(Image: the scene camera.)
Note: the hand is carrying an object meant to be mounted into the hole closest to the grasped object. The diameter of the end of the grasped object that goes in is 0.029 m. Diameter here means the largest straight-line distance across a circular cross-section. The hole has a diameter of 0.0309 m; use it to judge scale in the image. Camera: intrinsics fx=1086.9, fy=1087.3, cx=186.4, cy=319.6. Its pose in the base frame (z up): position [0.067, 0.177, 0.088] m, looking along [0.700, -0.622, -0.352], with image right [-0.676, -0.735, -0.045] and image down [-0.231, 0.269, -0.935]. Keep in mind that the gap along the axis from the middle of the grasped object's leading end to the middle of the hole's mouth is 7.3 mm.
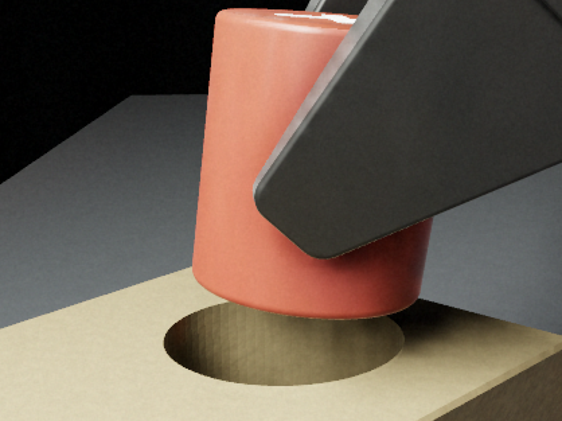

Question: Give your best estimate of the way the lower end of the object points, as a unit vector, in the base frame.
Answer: [0.06, 0.11, -0.99]
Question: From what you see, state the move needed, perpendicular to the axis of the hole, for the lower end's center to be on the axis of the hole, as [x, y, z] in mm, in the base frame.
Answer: [2.7, 1.2, 0.0]
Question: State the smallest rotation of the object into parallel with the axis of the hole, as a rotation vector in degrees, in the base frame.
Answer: [-6, 3, 0]
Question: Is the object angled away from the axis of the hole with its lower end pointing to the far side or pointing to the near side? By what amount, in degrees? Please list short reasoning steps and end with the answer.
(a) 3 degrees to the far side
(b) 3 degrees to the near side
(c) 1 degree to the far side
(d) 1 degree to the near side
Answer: If it were straight, the object would be seen about 71° from end-on
It's seen about 74° from end-on
Its top leans 74 - 71 = 3° to the far side, so its lower end points to the near side
Answer: b
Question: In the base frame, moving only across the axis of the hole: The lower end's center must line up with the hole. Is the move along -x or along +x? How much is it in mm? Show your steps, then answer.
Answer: Move right ≈ -2.9 mm, along [-0.74, -0.67, 0.00]
Move to the far side ≈ 0.9 mm, along [0.67, -0.74, 0.00]
x: -2.9 × -0.74 + 0.9 × 0.67 = 2.7 mm
Answer: 2.7 mm +x
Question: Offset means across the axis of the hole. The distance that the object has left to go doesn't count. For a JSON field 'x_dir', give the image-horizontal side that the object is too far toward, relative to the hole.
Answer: right
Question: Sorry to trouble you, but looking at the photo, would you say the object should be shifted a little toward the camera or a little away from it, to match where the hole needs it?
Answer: away
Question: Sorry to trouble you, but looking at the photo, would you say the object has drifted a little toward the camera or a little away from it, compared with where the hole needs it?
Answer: toward
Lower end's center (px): (304, 284)
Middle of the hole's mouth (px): (282, 336)
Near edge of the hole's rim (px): (282, 386)
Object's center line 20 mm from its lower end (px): (323, 124)
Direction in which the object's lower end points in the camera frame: [-0.07, 0.94, 0.32]
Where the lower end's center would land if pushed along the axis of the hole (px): (305, 338)
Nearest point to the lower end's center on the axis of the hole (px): (282, 282)
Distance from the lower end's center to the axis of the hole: 3.0 mm
